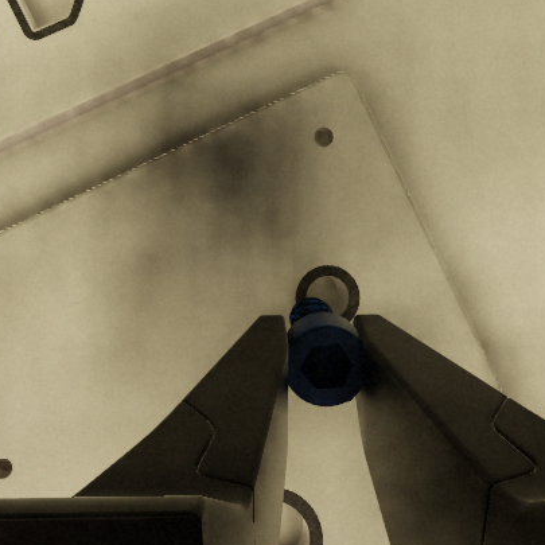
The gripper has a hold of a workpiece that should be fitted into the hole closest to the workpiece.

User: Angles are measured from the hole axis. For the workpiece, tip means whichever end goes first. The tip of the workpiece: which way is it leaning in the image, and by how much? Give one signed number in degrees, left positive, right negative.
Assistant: -7°
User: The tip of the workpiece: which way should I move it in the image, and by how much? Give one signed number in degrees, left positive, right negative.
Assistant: 7°
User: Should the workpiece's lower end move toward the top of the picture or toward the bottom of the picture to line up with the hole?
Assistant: up
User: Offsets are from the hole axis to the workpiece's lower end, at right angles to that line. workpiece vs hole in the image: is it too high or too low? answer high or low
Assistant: low
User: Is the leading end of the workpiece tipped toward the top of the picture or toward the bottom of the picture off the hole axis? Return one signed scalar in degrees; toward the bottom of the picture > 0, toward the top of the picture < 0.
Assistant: -7
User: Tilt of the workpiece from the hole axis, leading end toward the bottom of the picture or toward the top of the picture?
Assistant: up
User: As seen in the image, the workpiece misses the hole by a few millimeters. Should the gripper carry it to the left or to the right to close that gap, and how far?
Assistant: To the right, 4.2 mm
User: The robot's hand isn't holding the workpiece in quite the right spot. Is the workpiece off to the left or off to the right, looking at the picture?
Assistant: It's off to the left.
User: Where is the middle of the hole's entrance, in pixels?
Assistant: [327, 298]
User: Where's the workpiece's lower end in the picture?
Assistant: [310, 317]
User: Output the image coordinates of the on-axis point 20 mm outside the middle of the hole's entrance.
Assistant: [354, 309]
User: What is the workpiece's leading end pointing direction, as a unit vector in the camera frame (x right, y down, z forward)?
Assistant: [0.00, -0.12, 0.99]
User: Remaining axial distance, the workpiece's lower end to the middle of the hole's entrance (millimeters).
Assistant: Unclear when looking along the axis: probably 0 to 7 mm. A look from the side would settle it.
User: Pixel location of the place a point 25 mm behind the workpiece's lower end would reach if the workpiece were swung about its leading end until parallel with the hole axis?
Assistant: [342, 337]
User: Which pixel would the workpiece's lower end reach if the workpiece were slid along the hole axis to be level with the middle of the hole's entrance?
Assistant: [307, 315]
